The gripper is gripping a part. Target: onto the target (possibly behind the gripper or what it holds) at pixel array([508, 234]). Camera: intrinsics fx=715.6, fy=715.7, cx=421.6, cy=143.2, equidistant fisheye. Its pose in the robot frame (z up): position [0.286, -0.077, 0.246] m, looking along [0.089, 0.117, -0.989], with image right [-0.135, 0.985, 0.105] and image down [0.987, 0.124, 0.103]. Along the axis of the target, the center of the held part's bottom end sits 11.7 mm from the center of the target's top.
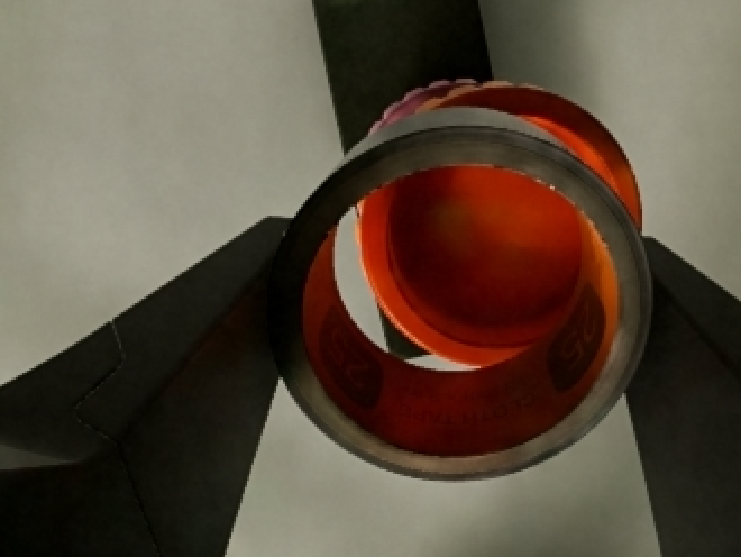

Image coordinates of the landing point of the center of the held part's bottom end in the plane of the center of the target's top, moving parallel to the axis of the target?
(447, 240)
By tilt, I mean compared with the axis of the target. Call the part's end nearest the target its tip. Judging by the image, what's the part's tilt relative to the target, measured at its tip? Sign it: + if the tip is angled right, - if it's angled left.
7.1°
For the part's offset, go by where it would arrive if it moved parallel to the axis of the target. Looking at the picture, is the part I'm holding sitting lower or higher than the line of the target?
lower
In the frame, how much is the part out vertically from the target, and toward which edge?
1 mm, toward the bottom edge
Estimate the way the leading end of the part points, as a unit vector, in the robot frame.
[-0.05, 0.12, -0.99]
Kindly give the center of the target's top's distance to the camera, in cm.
12.1 cm
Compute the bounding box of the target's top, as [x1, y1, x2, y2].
[360, 86, 642, 368]
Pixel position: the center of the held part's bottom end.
(458, 259)
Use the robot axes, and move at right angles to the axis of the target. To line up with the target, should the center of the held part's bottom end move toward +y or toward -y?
+y
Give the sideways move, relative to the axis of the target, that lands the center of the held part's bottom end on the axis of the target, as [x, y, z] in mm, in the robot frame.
[-2.1, 10.2, 0.0]
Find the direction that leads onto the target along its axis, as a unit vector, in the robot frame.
[0.00, 0.00, -1.00]
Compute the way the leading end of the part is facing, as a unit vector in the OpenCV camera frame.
[0.02, -0.14, 0.99]
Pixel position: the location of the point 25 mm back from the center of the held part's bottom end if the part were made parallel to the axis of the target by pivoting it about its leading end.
(491, 314)
